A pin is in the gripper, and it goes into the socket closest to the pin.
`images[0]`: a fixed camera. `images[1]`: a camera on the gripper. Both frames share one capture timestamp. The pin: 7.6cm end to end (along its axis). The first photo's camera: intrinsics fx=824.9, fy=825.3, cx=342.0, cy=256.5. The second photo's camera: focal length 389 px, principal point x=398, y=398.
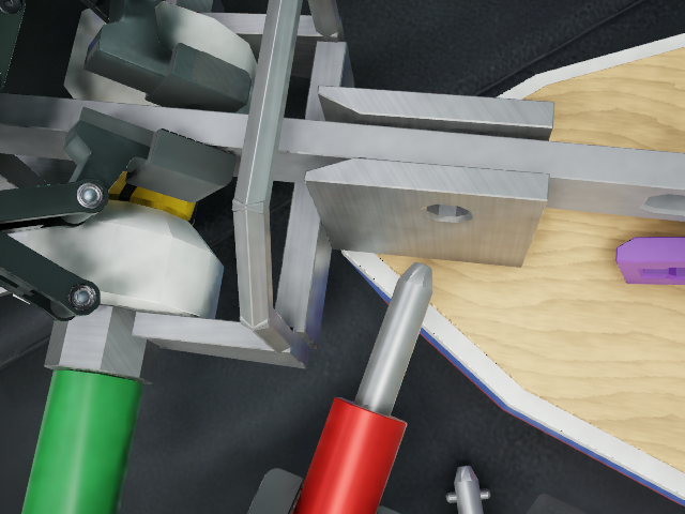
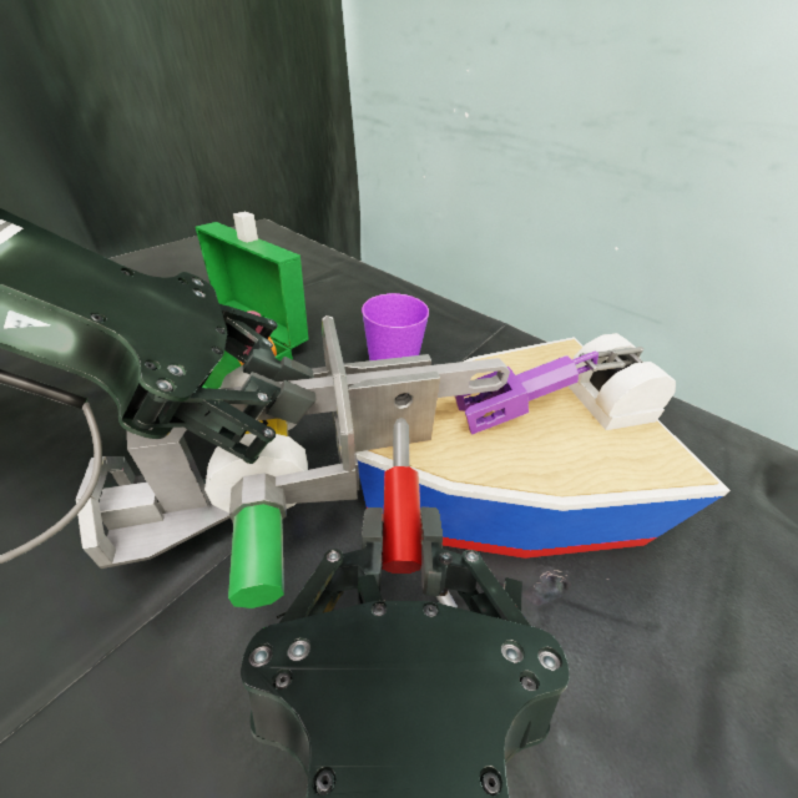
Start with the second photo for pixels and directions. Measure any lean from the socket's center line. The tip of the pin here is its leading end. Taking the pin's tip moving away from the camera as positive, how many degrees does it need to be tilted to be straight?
2°
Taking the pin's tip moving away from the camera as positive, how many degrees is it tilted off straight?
-2°
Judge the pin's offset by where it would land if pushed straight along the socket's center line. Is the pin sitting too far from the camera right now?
Yes
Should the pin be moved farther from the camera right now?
No
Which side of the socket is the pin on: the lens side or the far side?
the far side
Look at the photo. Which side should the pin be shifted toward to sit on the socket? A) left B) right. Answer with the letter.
B
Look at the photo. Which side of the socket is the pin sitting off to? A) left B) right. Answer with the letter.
A
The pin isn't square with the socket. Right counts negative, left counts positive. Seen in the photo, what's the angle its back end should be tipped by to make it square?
-14°
